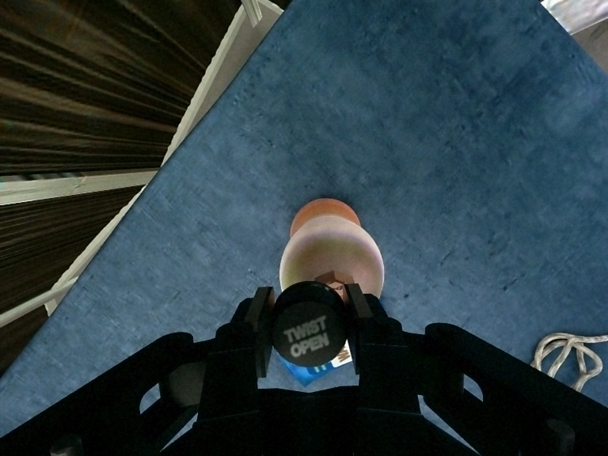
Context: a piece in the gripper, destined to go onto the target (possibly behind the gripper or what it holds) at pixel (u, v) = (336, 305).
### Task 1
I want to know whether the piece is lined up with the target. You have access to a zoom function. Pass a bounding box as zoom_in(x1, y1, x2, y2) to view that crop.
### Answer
zoom_in(230, 230, 400, 400)
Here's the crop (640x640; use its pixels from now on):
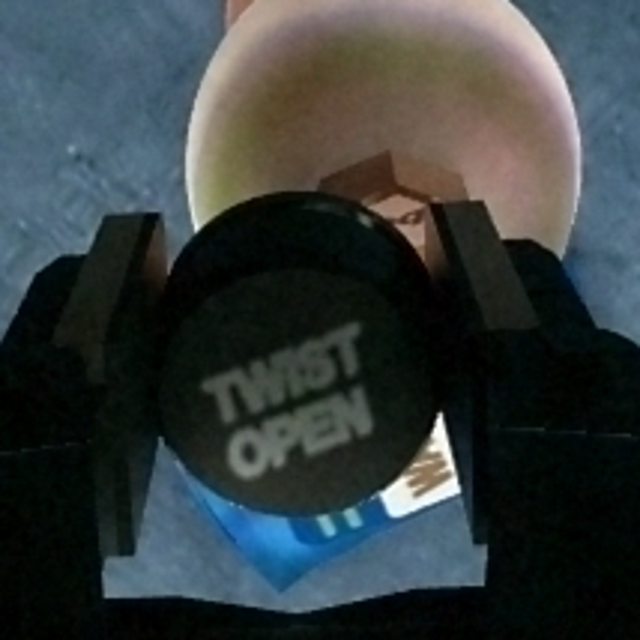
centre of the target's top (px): (399, 283)
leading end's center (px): (298, 320)
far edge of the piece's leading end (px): (311, 443)
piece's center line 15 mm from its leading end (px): (299, 387)
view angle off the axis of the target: 25 deg
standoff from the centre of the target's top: 15.0 mm
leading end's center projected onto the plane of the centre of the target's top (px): (298, 267)
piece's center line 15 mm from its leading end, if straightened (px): (298, 384)

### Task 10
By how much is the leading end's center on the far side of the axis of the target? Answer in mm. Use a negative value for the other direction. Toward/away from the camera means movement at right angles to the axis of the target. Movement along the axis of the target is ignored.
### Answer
-3.4

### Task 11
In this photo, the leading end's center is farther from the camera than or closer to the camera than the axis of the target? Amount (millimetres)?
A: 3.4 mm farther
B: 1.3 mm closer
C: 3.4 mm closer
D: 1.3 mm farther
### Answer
C

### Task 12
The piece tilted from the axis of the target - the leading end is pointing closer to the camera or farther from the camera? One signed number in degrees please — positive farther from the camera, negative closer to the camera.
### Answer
-1
